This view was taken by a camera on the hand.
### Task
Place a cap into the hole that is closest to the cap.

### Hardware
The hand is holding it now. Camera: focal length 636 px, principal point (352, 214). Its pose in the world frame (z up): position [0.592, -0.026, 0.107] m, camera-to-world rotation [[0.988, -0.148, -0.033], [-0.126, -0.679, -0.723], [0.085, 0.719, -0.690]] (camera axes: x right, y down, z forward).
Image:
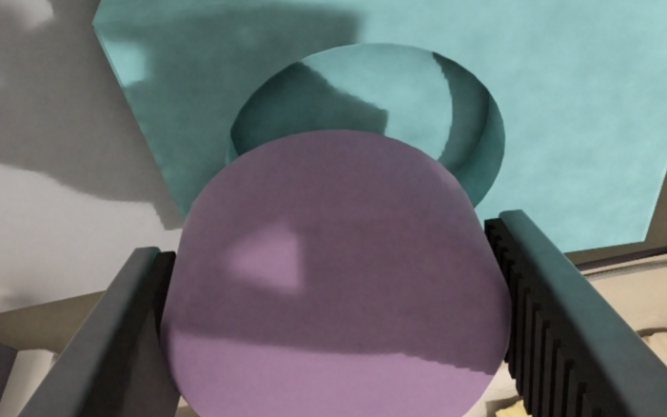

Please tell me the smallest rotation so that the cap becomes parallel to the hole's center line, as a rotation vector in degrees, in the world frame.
[12, -1, 0]
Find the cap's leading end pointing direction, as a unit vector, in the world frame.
[-0.03, -0.20, -0.98]
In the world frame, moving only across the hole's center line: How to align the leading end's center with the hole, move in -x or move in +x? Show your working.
Move right ≈ 8.9 mm, along [1.00, -0.05, 0.00]
Move away from the camera ≈ -4.9 mm, along [-0.05, -1.00, 0.00]
x: 8.9 × 1.0 + -4.9 × -0.05 = 9.1 mm
Answer: +x
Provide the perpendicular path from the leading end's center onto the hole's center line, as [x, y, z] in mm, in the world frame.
[9.1, 4.5, 0.0]
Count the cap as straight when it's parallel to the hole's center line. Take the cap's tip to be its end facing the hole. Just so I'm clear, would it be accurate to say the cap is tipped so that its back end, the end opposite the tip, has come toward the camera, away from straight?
Yes
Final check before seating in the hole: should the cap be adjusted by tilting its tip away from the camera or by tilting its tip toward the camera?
It should be adjusted by tilting its tip 12° toward the camera.
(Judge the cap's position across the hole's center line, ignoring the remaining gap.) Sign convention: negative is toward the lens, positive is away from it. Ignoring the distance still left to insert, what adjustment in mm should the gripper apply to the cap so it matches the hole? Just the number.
-4.9
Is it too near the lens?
No
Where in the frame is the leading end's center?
(332, 258)
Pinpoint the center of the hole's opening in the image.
(366, 166)
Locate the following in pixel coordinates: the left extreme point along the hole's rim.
(228, 182)
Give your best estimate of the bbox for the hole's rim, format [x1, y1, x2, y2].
[225, 42, 505, 256]
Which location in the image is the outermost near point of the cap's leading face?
(312, 126)
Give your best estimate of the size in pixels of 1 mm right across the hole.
4.9
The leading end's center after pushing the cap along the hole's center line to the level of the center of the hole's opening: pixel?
(326, 188)
